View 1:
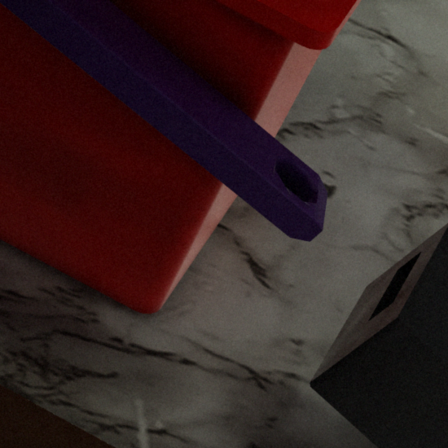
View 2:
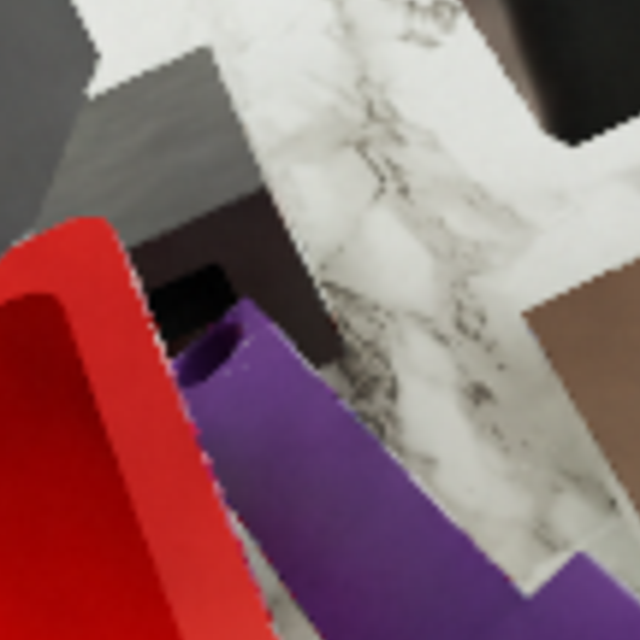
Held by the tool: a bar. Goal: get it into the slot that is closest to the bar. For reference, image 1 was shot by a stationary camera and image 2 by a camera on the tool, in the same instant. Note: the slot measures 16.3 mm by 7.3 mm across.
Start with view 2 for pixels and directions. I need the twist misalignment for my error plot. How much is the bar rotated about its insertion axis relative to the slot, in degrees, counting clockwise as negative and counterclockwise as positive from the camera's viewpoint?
15°
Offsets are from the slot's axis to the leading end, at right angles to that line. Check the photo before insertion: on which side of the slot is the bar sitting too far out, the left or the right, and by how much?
The right, 3.0 mm
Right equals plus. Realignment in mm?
-3.0 mm
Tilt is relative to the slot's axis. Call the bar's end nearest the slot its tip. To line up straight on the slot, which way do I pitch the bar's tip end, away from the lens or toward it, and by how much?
Toward the lens, 5°
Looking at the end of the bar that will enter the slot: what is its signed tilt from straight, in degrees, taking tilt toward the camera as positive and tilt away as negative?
-5°
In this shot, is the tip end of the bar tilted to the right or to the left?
It's tilted to the left.
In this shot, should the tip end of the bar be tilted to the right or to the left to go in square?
It should be tilted to the right.
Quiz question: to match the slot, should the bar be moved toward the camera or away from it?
Away from it
